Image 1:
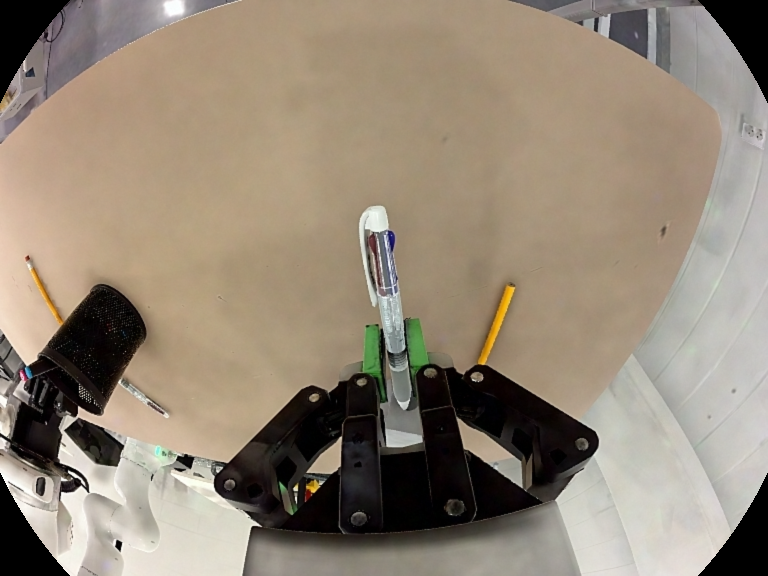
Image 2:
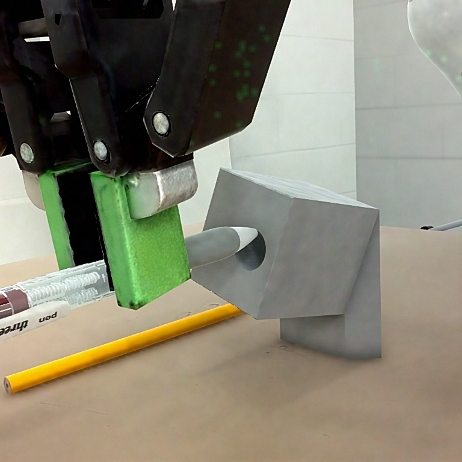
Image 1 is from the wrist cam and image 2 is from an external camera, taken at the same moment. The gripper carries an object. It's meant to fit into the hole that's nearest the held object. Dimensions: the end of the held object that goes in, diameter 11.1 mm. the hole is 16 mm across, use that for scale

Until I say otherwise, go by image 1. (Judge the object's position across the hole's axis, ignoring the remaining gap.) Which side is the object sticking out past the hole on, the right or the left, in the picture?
left
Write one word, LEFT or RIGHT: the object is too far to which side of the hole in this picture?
LEFT
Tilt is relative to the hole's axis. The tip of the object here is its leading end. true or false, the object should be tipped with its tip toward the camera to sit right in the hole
false
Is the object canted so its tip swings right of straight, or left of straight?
Right
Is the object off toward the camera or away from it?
toward
